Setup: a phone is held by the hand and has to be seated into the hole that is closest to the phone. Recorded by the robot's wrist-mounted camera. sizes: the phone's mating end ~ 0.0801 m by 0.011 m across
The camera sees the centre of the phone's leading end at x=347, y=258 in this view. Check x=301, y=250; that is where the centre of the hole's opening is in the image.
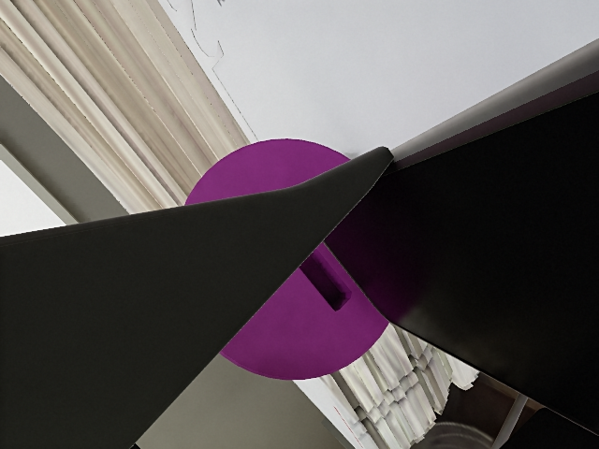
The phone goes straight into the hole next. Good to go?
Not yet. Swing the phone's back end 7° toward the top of the picture and 9° away from the viewer, pivoting on its leading end. Move the phone 11.7 mm toward the top of the picture and 11.4 mm toward the viewer. Then guide it straight in.
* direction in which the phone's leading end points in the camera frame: [-0.20, 0.03, 0.98]
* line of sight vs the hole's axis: 20°
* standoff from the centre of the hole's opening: 33.0 mm
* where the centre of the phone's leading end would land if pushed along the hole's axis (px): x=323, y=263
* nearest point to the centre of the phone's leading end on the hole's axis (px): x=321, y=242
